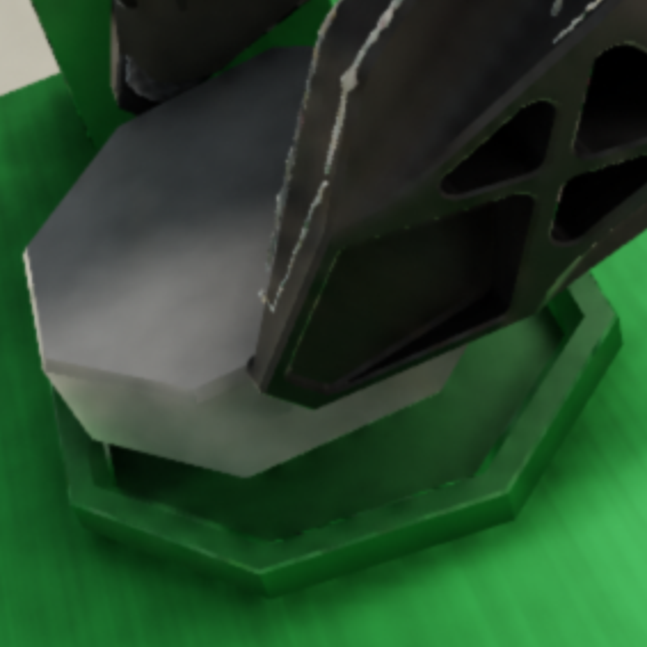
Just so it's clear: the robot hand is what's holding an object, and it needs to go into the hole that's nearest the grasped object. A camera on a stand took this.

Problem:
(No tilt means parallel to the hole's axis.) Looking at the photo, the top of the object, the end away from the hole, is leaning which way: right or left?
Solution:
left

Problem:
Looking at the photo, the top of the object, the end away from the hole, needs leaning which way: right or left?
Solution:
right

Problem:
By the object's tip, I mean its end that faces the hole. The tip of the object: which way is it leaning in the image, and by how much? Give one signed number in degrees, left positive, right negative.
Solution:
-7°
